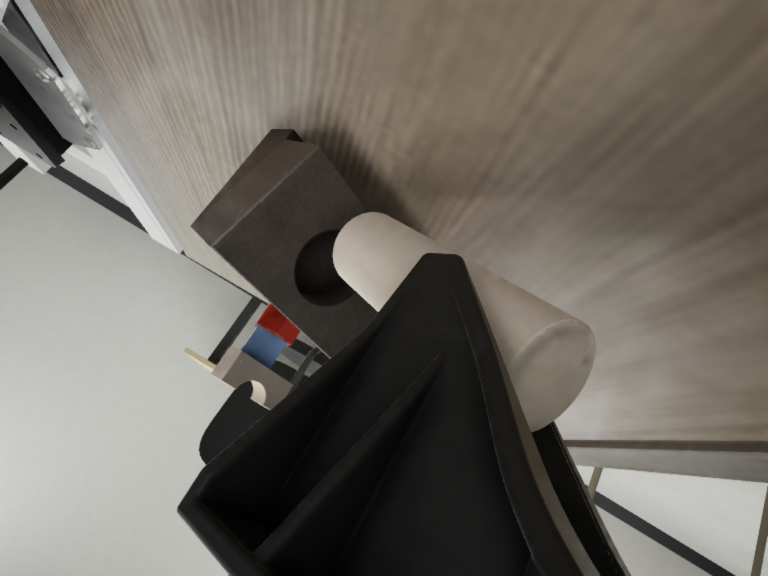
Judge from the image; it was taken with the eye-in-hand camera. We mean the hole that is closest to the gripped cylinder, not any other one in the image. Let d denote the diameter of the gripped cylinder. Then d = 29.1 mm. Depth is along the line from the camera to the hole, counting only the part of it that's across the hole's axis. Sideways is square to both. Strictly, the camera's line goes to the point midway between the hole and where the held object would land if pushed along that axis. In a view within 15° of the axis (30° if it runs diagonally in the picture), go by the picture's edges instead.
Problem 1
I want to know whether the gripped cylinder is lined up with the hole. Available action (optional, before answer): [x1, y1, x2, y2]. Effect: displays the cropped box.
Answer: [260, 100, 690, 530]
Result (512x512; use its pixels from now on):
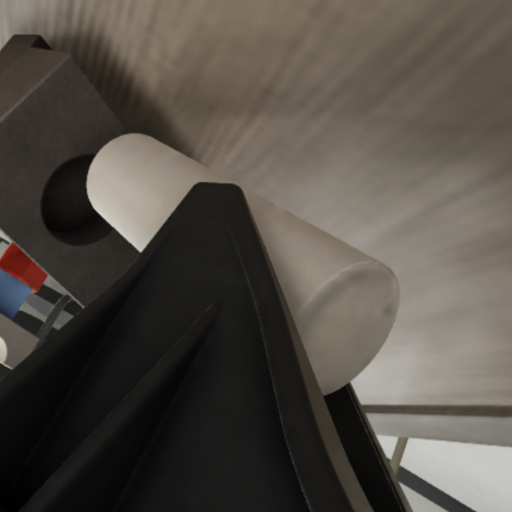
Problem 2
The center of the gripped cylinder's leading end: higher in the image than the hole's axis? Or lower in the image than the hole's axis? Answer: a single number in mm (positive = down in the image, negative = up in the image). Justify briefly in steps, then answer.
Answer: Leading end at [129, 178], hole at [85, 201]
Gap along the axis ≈ 19.7 mm
Pushed straight in, it lands at [100, 164]
Its miss has a component of 39.2 px up in the image
Scale that way ≈ 2.91 px/mm
Offset = 39.2 / 2.91 = 13.5 mm
So: -13.5
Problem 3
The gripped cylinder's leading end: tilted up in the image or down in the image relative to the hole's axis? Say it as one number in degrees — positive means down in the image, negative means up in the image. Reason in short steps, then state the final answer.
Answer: Leading end at [129, 178]
50 mm back along its center line: [221, 245]
If it were straight, that would be at [234, 229]
The difference has a component of 19.7 px down in the image
At about 4.16 px/mm, that's 19.7 / 4.16 = 4.7 mm
Its back end leans asin(4.7 / 50) = 5° that way, so its leading end points up in the image
So: -5
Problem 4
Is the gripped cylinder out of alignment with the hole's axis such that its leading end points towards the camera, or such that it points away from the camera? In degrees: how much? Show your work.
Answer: If it were straight, the gripped cylinder would be seen about 34° from end-on
It's seen about 33° from end-on
Its back end leans 34 - 33 = 1° towards the camera, so its leading end points away from the camera
So: Away, 1 deg
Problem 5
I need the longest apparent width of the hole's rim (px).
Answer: 95 px
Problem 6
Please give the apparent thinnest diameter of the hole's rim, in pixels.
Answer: 82 px
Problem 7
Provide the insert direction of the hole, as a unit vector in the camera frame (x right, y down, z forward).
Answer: [-0.53, -0.31, 0.79]
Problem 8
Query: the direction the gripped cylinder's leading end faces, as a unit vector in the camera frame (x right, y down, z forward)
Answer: [-0.47, -0.38, 0.79]
